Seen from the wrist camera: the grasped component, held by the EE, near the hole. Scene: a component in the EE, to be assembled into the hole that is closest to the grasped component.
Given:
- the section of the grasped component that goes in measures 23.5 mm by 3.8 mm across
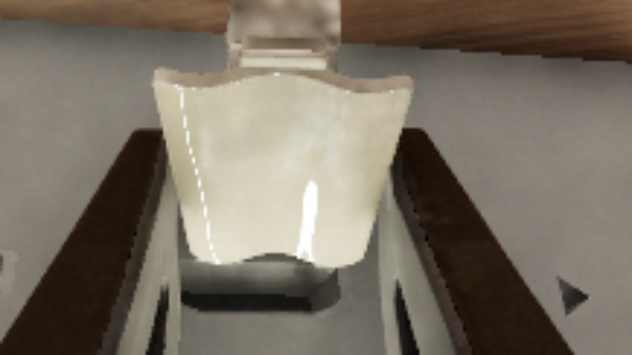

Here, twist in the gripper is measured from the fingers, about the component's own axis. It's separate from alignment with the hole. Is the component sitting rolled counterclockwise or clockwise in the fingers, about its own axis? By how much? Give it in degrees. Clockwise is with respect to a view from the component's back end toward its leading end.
clockwise, 2.0°

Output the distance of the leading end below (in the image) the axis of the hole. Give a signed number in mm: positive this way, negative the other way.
0

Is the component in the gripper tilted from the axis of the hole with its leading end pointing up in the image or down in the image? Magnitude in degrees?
down, 1.1°

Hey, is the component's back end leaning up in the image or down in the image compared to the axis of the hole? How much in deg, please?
up, 1.1°

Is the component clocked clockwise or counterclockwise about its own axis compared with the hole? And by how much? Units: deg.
clockwise, 2.3°

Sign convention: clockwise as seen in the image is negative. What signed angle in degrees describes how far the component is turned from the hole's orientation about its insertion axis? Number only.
-2.3
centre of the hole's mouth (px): (256, 286)
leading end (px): (276, 253)
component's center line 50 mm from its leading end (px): (282, 100)
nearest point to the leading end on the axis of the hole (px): (278, 253)
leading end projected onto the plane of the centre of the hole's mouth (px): (255, 286)
